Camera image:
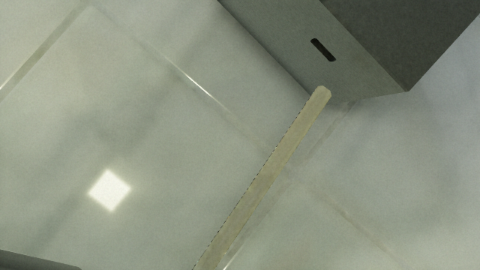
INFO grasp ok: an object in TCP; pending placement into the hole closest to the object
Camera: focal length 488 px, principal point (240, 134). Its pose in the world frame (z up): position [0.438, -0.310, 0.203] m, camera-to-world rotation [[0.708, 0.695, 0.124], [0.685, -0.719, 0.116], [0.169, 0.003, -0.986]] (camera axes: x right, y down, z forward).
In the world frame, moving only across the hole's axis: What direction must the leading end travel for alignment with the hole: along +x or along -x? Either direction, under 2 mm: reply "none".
-x
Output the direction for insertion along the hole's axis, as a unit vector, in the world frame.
[0.00, 1.00, 0.00]
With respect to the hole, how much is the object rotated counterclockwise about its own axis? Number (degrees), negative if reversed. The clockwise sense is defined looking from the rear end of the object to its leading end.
+8
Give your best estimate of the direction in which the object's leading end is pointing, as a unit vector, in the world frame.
[-0.14, 0.99, -0.04]
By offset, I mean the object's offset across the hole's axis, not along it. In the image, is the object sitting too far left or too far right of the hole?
Right
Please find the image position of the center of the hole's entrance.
(323, 50)
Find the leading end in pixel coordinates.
(326, 88)
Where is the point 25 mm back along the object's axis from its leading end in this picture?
(283, 151)
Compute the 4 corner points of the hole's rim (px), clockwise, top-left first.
(309, 40), (315, 37), (337, 59), (330, 62)
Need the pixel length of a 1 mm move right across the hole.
3.0
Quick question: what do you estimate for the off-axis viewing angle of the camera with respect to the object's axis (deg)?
72°
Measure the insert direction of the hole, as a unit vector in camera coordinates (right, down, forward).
[0.69, -0.72, 0.12]
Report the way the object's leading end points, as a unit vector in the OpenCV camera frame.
[0.57, -0.81, 0.14]
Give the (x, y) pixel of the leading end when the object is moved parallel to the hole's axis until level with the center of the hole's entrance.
(344, 68)
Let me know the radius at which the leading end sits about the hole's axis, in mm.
9.4 mm
